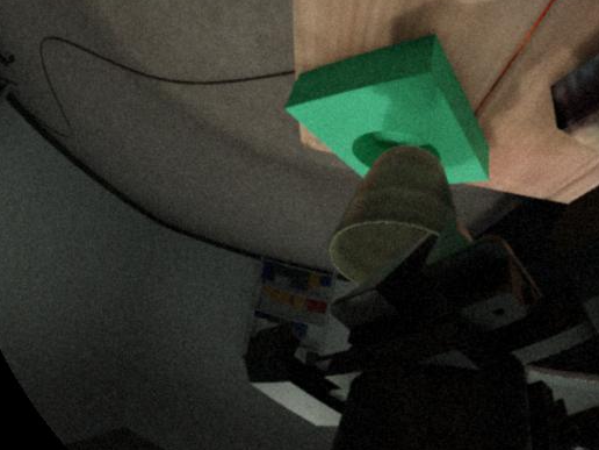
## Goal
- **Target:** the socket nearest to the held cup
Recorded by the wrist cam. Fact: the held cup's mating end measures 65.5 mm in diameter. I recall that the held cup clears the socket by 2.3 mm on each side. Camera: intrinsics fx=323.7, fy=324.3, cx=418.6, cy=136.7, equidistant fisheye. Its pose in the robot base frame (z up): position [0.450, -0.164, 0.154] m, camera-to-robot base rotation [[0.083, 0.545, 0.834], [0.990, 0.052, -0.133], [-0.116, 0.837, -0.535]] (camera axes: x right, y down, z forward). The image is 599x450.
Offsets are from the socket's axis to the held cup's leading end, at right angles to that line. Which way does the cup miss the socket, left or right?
right
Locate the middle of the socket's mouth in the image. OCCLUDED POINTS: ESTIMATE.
[395, 156]
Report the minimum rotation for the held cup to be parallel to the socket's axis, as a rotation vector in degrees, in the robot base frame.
[4, 22, 0]
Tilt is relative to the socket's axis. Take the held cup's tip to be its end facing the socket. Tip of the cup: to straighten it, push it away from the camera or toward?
Toward
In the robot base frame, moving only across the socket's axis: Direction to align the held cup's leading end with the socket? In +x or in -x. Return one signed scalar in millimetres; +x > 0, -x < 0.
-0.8
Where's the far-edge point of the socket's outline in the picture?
[393, 175]
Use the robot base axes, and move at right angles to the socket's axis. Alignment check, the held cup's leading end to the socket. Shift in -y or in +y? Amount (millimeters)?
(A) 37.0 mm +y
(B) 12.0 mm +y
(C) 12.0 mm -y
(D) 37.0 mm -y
C
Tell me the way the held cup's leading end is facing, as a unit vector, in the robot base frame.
[0.38, -0.07, -0.92]
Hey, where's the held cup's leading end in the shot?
[408, 172]
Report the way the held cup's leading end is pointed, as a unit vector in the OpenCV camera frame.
[0.07, -0.57, 0.82]
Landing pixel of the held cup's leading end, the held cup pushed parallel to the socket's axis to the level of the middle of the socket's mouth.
[411, 157]
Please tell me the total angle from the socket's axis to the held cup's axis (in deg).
23
